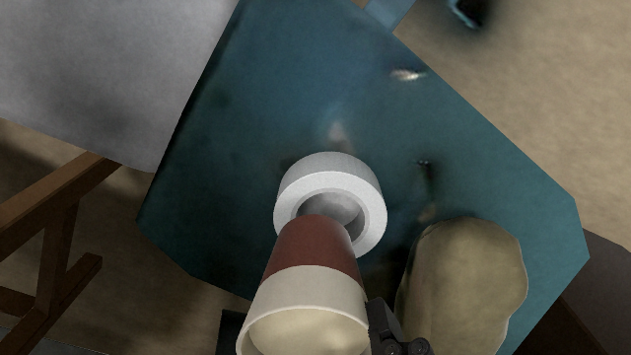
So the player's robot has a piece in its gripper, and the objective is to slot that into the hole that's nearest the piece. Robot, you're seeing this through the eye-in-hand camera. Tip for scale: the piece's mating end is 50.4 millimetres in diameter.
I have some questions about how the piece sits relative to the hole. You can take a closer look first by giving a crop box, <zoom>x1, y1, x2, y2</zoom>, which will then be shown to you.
<zoom>150, 75, 430, 355</zoom>
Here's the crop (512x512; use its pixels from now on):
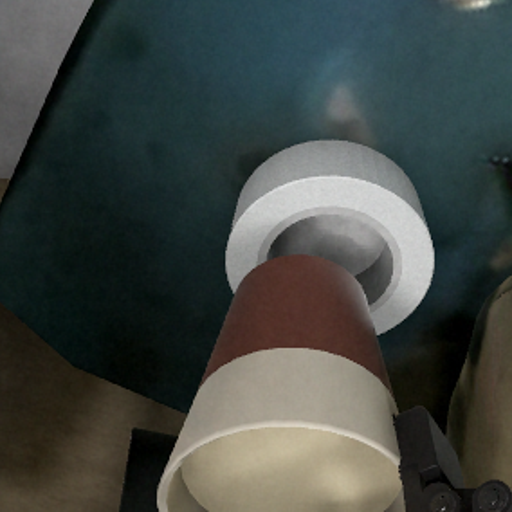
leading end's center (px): [300, 304]
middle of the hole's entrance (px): [329, 268]
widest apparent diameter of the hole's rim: 128 px
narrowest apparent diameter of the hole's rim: 103 px
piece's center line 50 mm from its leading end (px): [294, 425]
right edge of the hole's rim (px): [393, 269]
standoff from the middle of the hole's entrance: 32.5 mm
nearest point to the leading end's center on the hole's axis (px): [330, 324]
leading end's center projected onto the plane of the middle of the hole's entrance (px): [302, 249]
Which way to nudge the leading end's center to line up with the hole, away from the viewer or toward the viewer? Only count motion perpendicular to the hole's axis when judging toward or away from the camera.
away
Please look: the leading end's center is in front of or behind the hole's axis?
in front
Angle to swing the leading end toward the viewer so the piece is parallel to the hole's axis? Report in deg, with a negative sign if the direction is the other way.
+0.7
